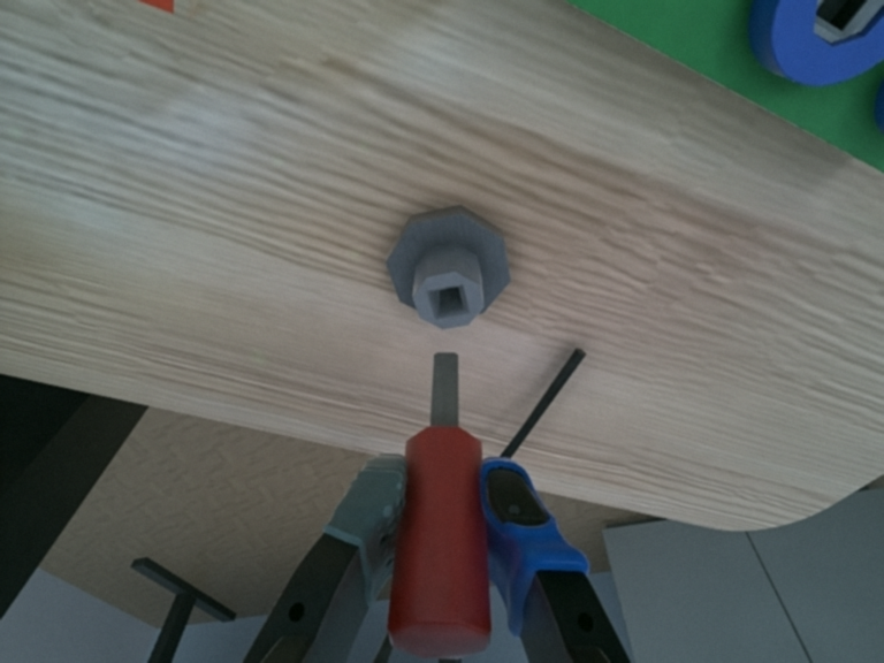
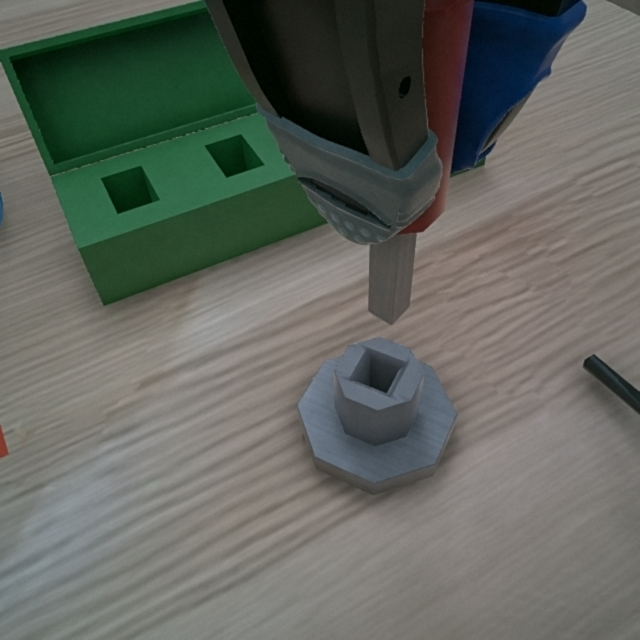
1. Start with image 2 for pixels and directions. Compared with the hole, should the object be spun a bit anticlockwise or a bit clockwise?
anticlockwise
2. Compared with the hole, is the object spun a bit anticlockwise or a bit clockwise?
clockwise
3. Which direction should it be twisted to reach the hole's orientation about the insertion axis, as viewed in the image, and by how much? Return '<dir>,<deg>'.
counterclockwise,12
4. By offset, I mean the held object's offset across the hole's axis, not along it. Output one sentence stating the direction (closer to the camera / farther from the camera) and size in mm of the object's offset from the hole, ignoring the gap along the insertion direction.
The object is 1.5 mm closer to the camera.
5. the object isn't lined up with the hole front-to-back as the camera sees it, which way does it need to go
back, away from the camera
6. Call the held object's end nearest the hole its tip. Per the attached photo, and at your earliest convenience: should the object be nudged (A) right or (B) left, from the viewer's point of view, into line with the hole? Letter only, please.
B
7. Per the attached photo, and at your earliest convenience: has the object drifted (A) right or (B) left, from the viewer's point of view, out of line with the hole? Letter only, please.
A
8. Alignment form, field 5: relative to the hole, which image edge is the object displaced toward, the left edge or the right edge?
Right edge
